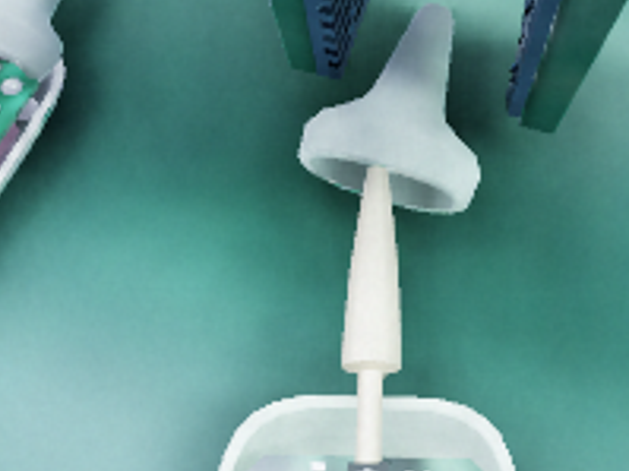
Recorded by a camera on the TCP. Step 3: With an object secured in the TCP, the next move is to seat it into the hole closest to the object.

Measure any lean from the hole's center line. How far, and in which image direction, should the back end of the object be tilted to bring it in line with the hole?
16° to the left

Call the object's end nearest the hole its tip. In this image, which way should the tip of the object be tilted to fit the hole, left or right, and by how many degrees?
Right, 16 degrees

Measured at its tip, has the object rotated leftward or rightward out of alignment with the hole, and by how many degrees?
Leftward, 16°

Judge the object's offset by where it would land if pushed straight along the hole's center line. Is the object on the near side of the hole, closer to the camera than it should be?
Yes

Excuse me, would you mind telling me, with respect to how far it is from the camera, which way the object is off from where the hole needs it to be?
Too near the camera

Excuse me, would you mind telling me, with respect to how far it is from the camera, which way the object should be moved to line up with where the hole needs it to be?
Farther from the camera
